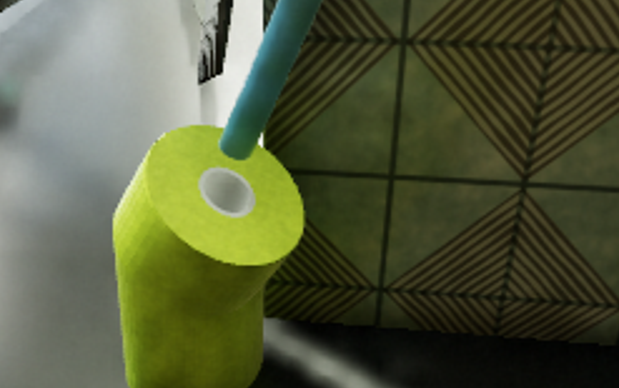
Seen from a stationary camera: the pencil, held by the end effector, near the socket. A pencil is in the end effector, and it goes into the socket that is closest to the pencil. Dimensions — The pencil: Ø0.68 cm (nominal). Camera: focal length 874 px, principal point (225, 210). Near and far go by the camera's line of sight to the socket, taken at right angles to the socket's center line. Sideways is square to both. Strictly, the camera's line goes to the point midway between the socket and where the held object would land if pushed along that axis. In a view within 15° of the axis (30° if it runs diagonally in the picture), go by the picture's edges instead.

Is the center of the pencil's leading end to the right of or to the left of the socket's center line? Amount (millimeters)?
left, 3.2 mm

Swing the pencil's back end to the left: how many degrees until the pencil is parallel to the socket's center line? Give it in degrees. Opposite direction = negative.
-9

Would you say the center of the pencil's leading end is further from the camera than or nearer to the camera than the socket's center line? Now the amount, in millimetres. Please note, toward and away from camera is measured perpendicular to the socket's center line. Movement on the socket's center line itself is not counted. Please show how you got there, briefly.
Leading end at (233, 152), socket at (227, 191)
Gap along the axis ≈ 5.2 mm
Pushed straight in, it lands at (222, 169)
Its miss has a component of 16.1 px further from the camera
Scale that way ≈ 3.67 px/mm
Offset = 16.1 / 3.67 = 4.4 mm
=> further, 4.4 mm

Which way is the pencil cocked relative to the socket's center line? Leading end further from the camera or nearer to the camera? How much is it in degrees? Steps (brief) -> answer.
Leading end at (233, 152)
20 mm back along its center line: (273, 62)
If it were straight, that would be at (281, 80)
The difference has a component of 12.7 px further from the camera
At about 3.48 px/mm, that's 12.7 / 3.48 = 3.6 mm
Its back end leans asin(3.6 / 20) = 10° that way, so its leading end points nearer to the camera
=> nearer, 10 degrees

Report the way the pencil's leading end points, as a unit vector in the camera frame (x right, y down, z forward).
[-0.34, 0.75, 0.57]

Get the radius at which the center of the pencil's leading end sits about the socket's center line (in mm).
5.4 mm
